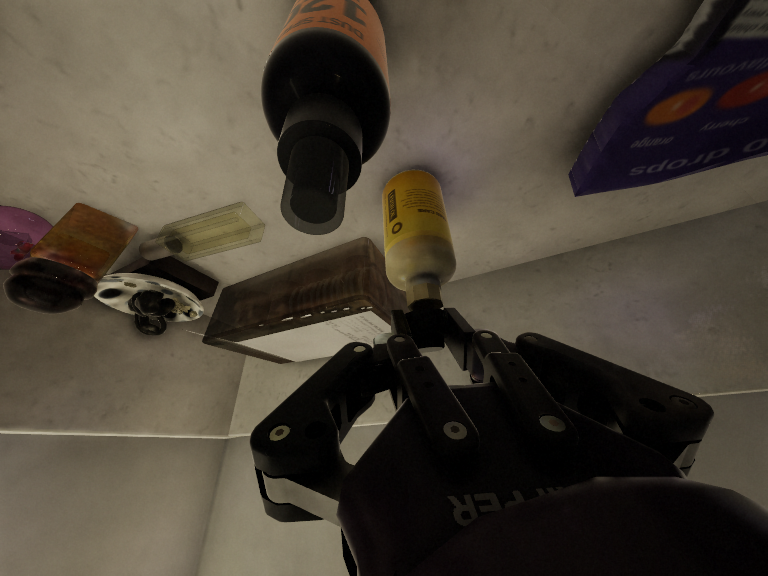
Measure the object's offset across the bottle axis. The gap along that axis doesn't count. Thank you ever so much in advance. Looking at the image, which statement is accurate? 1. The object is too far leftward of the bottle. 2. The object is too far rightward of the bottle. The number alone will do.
1
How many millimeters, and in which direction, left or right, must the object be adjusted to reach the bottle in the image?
1.7 mm, right
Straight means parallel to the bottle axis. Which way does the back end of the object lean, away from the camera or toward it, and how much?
Away from the camera, 9 degrees.
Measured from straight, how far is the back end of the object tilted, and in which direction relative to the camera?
9°, away from the camera
